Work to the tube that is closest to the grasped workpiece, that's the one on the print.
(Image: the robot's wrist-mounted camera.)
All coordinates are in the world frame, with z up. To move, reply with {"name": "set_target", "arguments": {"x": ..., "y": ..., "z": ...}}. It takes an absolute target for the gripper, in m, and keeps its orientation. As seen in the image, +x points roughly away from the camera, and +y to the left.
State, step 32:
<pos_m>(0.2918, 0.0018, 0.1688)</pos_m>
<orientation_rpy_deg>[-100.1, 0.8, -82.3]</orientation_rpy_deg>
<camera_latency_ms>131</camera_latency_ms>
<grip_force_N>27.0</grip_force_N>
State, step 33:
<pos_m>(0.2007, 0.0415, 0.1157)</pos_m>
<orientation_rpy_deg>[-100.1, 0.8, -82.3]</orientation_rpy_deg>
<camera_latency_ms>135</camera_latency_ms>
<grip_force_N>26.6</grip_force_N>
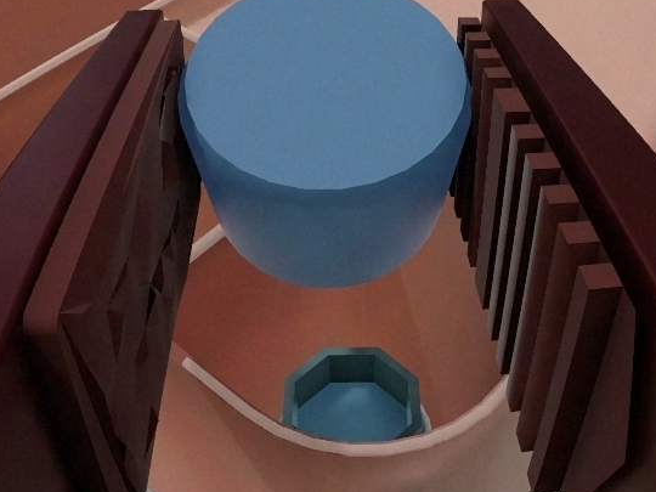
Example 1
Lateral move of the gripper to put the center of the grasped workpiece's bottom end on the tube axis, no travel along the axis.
{"name": "set_target", "arguments": {"x": 0.1928, "y": 0.0387, "z": 0.1157}}
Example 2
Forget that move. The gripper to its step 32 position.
{"name": "set_target", "arguments": {"x": 0.2918, "y": 0.0018, "z": 0.1688}}
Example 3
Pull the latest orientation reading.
[-100.1, 0.8, -82.3]
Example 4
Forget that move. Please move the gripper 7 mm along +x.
{"name": "set_target", "arguments": {"x": 0.2077, "y": 0.0415, "z": 0.1157}}
